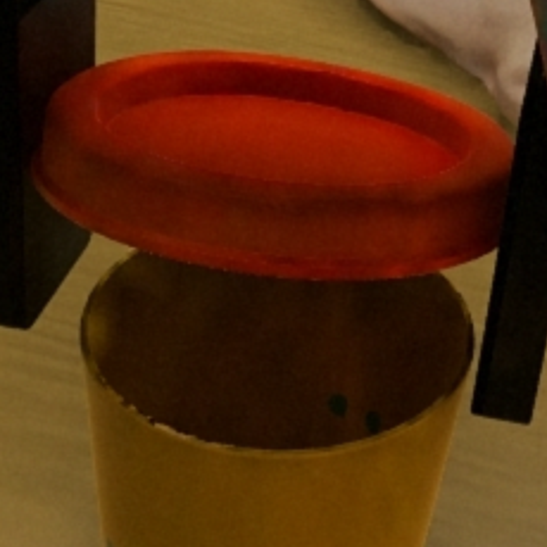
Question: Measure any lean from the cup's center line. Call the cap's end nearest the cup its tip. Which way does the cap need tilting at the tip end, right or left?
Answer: Right

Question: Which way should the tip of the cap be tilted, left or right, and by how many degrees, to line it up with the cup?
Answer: Right, 4 degrees

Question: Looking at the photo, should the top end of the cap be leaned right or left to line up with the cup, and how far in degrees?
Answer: Left, 4°

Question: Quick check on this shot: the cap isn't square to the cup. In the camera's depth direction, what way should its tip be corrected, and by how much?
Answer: Away from the camera, 12°

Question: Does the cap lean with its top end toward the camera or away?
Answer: away

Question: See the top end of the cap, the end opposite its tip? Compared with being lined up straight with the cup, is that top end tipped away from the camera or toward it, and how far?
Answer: Away from the camera, 12 degrees.
